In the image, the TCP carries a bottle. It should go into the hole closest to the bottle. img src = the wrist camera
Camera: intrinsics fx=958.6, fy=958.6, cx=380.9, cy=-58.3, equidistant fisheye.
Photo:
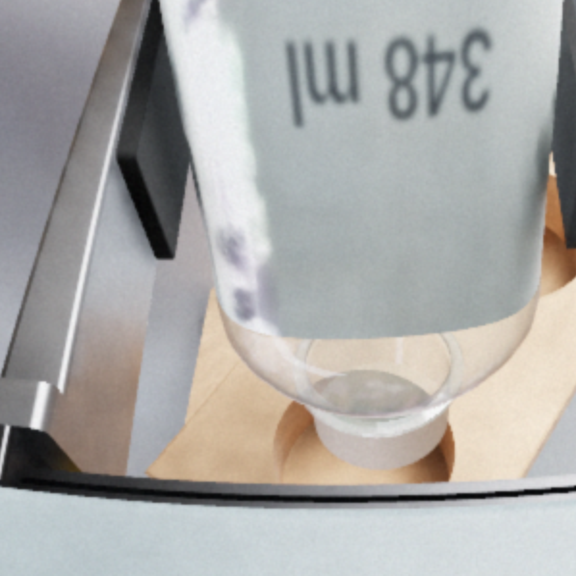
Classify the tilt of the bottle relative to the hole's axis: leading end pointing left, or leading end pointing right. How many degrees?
Right, 1°
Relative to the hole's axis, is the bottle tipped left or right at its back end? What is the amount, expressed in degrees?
Left, 1°
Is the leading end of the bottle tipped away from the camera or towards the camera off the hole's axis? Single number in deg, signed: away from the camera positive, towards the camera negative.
-14
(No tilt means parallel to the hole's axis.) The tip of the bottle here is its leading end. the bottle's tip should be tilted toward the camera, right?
no
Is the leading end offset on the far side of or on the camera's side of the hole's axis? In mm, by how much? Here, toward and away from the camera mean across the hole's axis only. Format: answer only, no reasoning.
Far side, 7.6 mm
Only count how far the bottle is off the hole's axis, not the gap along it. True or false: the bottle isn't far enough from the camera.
False
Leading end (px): (381, 414)
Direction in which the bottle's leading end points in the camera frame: [0.03, 0.88, 0.47]
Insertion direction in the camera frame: [0.01, 0.74, 0.67]
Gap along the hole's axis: 5.7 mm
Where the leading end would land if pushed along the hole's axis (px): (381, 421)
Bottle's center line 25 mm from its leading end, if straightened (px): (380, 377)
